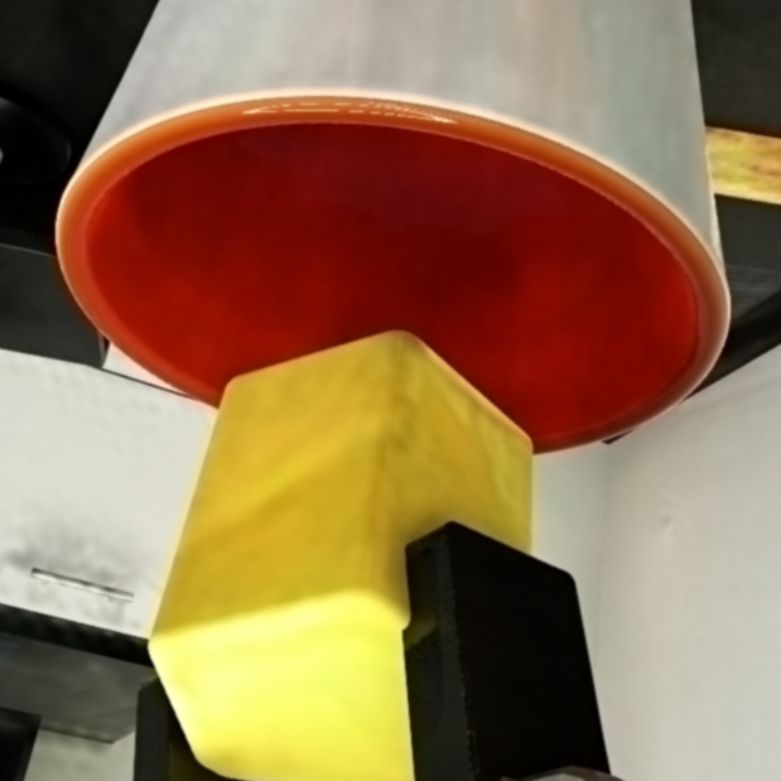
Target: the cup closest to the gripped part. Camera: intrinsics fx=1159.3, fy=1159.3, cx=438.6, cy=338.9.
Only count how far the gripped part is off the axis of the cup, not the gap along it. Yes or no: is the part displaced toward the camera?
No
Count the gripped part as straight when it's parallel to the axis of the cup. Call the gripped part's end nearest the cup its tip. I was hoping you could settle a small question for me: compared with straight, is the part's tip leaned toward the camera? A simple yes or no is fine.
No
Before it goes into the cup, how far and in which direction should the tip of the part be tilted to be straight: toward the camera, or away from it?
20° toward the camera
